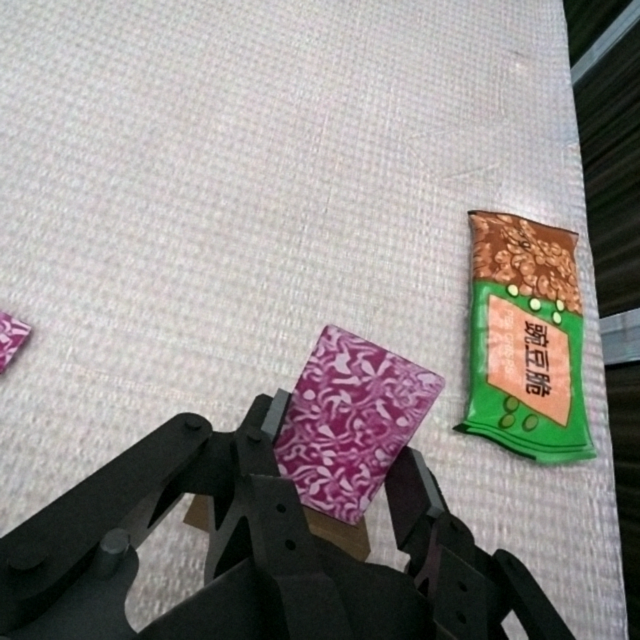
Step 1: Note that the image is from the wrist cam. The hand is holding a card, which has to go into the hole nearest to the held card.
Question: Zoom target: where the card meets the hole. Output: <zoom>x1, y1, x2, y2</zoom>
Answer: <zoom>160, 320, 470, 630</zoom>
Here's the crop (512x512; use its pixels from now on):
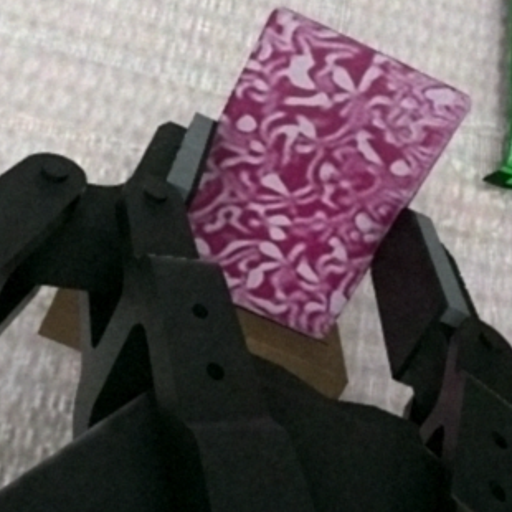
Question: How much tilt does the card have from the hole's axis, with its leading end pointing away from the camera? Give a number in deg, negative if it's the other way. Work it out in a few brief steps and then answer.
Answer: Leading end at [234, 304]
50 mm back along its center line: [311, 166]
If it were straight, that would be at [312, 159]
The difference has a component of 5.9 px nearer to the camera
At about 1.32 px/mm, that's 5.9 / 1.32 = 4.5 mm
Its rear end leans asin(4.5 / 50) = 5° that way, so its leading end points further from the camera
Answer: 5
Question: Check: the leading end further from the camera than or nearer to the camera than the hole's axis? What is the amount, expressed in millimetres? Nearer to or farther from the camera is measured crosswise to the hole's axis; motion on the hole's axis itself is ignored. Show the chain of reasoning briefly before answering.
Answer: Leading end at [234, 304], hole at [221, 298]
Gap along the axis ≈ 2.5 mm
Pushed straight in, it lands at [231, 311]
Its miss has a component of 5.9 px nearer to the camera
Scale that way ≈ 2.18 px/mm
Offset = 5.9 / 2.18 = 2.7 mm
Answer: 2.7 mm nearer
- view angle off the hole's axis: 55°
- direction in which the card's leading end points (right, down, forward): [-0.43, 0.87, 0.24]
